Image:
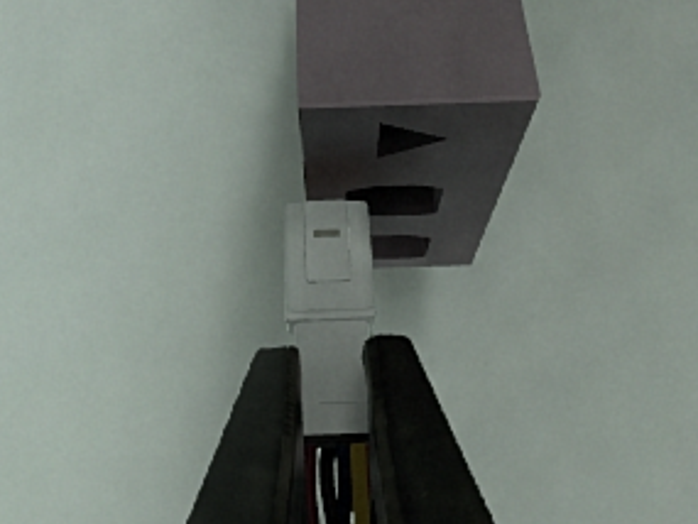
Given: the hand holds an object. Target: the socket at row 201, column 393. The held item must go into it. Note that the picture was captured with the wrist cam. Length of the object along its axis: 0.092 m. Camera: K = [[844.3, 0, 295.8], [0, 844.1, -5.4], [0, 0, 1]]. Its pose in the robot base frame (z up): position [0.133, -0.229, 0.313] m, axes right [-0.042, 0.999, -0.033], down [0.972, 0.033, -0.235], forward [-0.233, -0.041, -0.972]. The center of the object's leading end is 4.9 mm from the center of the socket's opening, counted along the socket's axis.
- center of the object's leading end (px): (325, 211)
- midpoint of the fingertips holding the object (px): (333, 374)
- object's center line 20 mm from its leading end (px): (333, 378)
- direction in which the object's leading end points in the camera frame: [-0.03, -0.83, 0.56]
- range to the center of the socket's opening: 12.4 cm
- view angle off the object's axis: 70 degrees
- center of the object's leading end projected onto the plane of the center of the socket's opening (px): (324, 175)

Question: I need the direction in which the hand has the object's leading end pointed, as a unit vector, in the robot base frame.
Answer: [-0.93, -0.08, -0.35]

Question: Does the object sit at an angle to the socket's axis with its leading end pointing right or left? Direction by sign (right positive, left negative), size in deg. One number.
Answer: 0

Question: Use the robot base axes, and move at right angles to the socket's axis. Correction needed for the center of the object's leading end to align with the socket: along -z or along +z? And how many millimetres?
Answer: 9.4 mm -z

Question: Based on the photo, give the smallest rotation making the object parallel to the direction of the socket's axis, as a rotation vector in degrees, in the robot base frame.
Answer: [0, -1, -1]

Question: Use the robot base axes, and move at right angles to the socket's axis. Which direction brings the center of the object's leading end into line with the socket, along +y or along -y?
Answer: +y

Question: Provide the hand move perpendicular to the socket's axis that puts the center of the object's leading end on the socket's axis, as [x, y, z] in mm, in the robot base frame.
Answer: [3.0, 9.9, -9.4]

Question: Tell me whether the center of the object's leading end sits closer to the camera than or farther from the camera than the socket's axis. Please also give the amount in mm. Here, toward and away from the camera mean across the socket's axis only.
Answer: 10.5 mm closer
